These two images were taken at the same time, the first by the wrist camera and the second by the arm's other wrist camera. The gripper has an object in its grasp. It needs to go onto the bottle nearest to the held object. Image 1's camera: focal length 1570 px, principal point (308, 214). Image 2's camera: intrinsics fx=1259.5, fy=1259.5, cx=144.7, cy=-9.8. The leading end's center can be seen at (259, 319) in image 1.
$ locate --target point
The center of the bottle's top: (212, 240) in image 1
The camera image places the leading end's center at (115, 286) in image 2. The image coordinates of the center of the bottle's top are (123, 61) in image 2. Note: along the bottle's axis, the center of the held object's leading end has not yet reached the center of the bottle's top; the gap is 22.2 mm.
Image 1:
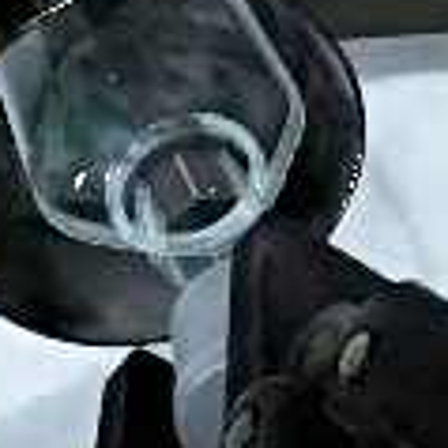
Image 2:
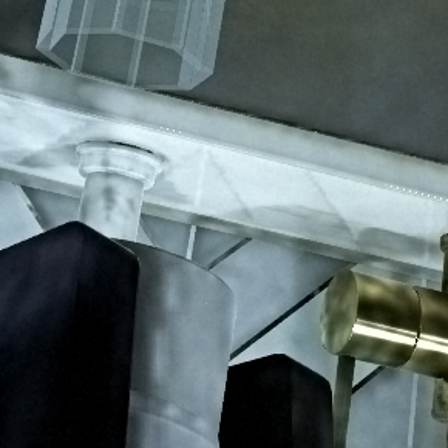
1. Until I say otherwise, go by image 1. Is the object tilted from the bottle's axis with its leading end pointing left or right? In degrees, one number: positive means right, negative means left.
+12
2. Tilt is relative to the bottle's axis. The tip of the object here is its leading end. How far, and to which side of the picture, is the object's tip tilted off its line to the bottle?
12° to the right
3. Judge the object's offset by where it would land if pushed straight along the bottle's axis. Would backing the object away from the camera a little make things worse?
No
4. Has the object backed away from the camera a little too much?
No
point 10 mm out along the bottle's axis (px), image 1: (232, 282)
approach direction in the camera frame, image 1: [-0.32, -0.57, 0.76]
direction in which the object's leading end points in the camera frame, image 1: [-0.12, -0.61, 0.78]
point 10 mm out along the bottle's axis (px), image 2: (105, 156)
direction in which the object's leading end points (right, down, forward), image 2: [0.16, -0.81, 0.57]
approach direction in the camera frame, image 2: [0.17, -0.91, 0.38]
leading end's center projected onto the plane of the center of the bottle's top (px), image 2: (155, 68)
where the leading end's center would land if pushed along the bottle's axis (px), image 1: (212, 221)
